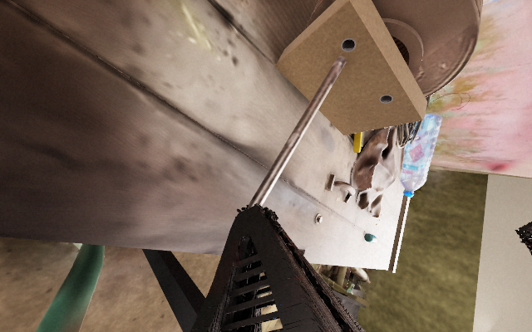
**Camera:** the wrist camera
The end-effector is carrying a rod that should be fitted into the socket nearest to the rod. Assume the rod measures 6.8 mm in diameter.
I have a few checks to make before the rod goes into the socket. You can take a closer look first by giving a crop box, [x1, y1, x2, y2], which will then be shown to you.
[310, 0, 410, 100]
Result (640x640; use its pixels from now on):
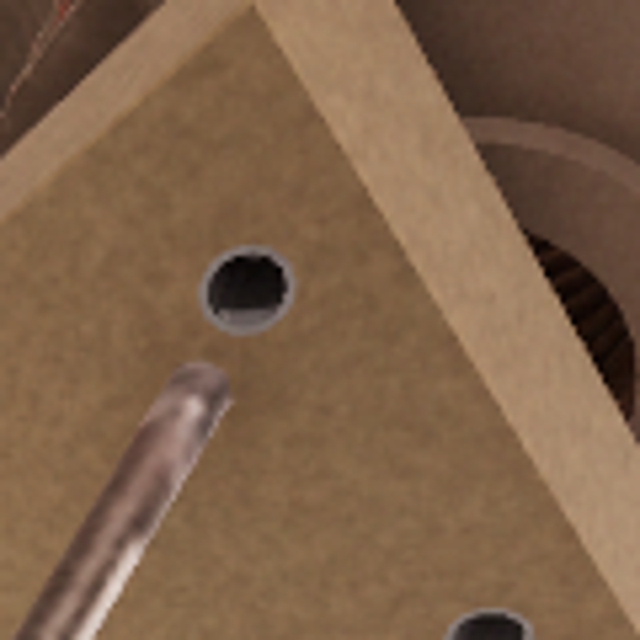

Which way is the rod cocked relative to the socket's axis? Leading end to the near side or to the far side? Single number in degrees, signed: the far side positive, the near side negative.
-3.2

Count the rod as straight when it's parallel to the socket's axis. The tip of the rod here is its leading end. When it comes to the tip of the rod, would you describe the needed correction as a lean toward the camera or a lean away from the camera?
Away

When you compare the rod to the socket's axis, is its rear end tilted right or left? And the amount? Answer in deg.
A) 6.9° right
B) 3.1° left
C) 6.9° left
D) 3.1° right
C

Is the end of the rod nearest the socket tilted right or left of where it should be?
right

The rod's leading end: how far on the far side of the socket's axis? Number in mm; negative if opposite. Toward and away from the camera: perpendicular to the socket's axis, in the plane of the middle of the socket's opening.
-3.6
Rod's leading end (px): (198, 390)
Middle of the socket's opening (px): (246, 291)
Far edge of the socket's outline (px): (231, 326)
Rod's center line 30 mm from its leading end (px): (66, 613)
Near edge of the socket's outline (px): (261, 254)
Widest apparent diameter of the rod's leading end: 66 px
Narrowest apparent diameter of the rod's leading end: 58 px
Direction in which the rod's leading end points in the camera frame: [0.51, -0.84, 0.20]
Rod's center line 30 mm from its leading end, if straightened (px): (106, 615)
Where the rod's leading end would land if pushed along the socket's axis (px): (253, 257)
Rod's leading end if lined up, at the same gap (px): (192, 422)
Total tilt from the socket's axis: 7.6°
